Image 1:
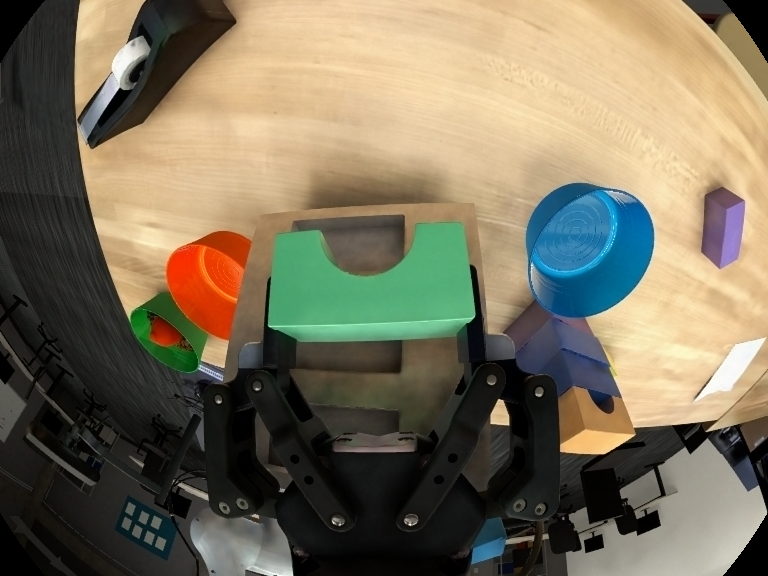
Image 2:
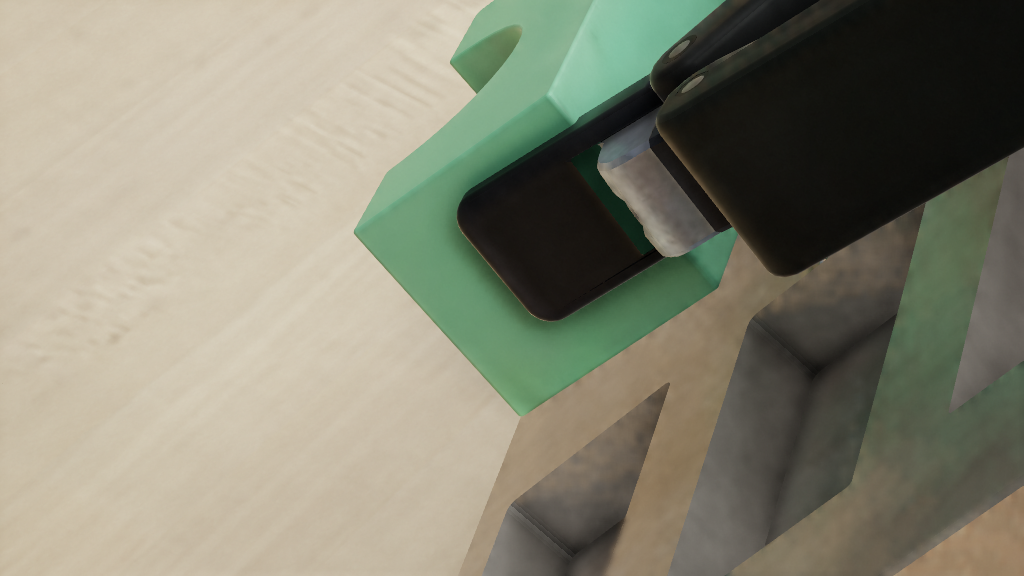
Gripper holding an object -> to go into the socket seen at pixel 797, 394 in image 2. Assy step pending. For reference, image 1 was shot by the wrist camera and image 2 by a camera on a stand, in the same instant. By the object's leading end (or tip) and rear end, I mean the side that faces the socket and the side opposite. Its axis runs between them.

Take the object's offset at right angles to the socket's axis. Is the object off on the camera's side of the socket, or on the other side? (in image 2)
the other side
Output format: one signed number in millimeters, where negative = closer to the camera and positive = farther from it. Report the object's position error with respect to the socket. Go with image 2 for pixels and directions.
29
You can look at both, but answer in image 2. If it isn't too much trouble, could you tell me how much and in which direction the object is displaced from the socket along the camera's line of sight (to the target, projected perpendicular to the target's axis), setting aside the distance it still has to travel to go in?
29 mm away from the camera
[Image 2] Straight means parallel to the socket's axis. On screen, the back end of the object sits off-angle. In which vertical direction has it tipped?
Up
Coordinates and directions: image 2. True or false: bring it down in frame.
True
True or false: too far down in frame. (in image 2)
False
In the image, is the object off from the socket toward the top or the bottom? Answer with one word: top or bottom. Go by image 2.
top
